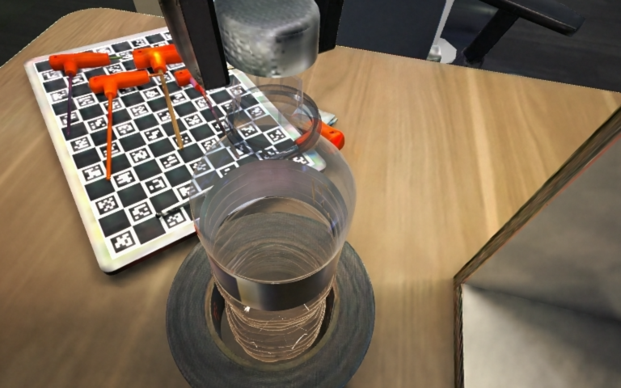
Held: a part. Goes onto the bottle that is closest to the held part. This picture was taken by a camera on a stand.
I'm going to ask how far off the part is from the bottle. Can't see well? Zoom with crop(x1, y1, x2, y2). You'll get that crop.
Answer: crop(170, 0, 370, 200)
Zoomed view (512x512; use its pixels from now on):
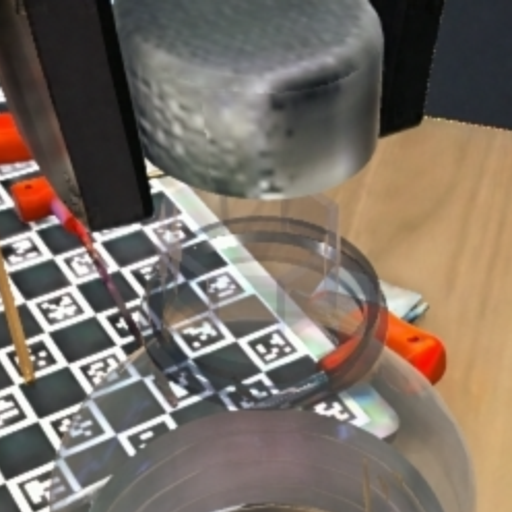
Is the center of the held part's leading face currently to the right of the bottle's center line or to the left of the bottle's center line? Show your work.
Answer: Lower end at x=254, y=120, bottle at x=249, y=223
Gap along the axis ≈ 10.2 mm
Pushed straight on, it lands at x=256, y=204
Its miss has a component of 7.9 px right
Scale that way ≈ 8.97 px/mm
Offset = 7.9 / 8.97 = 0.9 mm
Final answer: Right
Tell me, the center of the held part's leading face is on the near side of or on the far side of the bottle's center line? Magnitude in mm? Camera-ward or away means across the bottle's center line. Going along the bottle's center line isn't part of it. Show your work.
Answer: Lower end at x=254, y=120, bottle at x=249, y=223
Gap along the axis ≈ 10.2 mm
Pushed straight on, it lands at x=256, y=204
Its miss has a component of 19.5 px to the far side
Scale that way ≈ 5.6 px/mm
Offset = 19.5 / 5.6 = 3.5 mm
Final answer: 3.5 mm to the far side
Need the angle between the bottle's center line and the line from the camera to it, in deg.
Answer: 53
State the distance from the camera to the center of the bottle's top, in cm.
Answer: 10.5 cm
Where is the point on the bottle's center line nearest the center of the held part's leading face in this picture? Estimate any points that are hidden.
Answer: x=246, y=140
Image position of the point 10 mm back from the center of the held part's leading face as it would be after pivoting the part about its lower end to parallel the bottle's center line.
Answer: x=251, y=23
